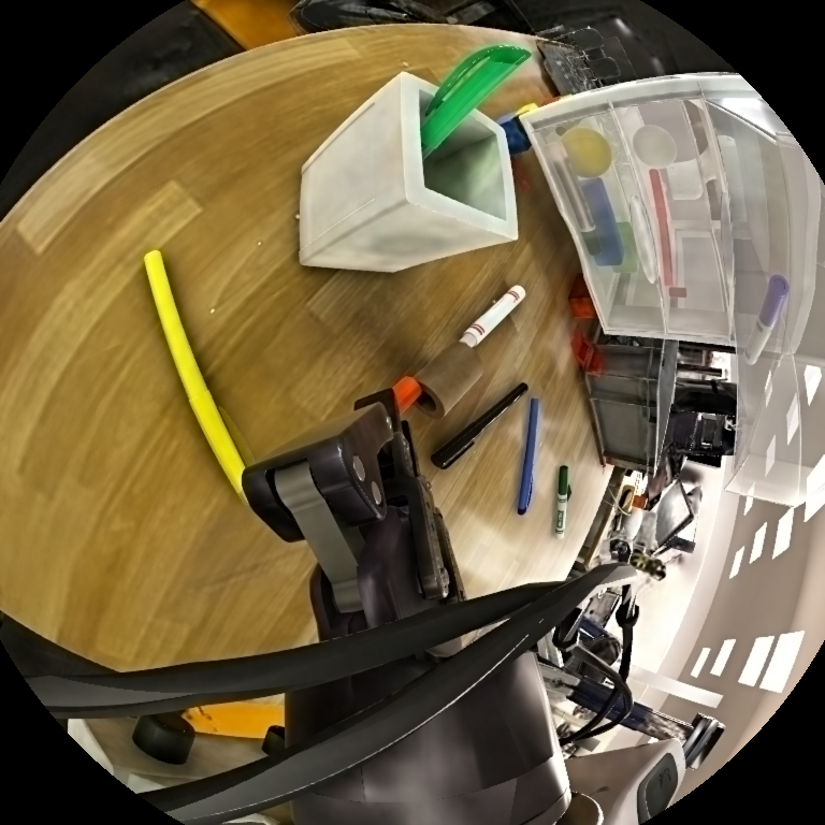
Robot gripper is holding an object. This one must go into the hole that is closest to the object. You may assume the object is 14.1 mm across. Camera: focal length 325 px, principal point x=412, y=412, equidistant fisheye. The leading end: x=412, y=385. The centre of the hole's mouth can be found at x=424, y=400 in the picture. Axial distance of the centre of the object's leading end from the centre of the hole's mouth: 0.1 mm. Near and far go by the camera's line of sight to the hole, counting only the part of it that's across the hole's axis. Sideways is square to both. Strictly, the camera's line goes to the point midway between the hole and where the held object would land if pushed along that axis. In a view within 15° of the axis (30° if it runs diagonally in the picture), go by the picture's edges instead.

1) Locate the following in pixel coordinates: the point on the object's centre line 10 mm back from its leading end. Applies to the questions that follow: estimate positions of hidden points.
x=401, y=396
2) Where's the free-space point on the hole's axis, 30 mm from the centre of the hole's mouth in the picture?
x=391, y=434
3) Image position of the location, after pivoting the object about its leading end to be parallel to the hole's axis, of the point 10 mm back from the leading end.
x=401, y=396
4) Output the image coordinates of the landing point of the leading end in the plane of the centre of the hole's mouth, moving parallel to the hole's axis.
x=412, y=385
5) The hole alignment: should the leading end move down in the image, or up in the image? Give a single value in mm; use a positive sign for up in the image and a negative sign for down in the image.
-11.2
